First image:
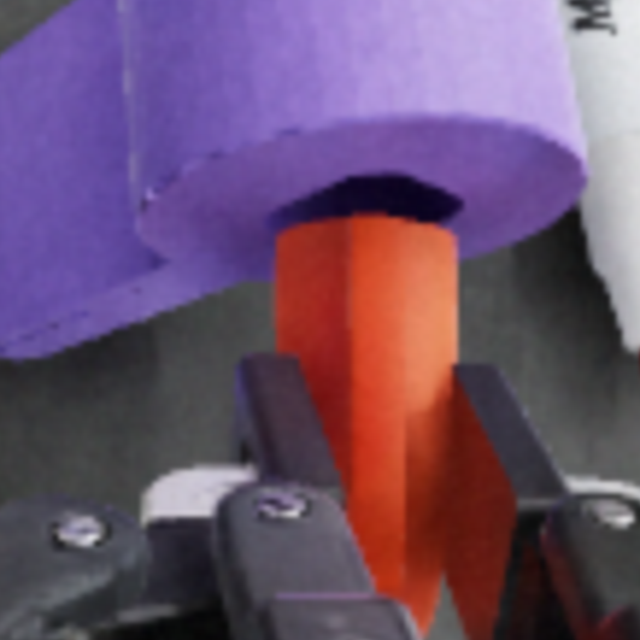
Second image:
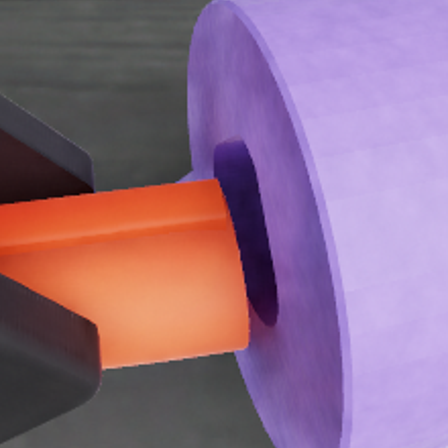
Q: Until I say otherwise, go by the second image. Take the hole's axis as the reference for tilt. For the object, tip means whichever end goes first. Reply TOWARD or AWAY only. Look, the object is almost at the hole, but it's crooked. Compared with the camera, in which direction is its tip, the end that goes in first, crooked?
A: TOWARD

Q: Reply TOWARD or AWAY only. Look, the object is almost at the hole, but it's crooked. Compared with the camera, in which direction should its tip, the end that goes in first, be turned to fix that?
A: AWAY

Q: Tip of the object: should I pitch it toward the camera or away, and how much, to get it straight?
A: Away, 4°

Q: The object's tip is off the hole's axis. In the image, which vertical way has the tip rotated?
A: Down

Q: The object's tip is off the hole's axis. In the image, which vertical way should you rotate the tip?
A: Up

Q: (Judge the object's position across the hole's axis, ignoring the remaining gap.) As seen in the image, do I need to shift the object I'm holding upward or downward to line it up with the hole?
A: upward

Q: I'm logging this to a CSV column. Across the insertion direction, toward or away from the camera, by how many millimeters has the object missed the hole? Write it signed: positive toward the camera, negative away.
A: -3.4

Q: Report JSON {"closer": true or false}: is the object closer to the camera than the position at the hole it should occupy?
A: {"closer": false}
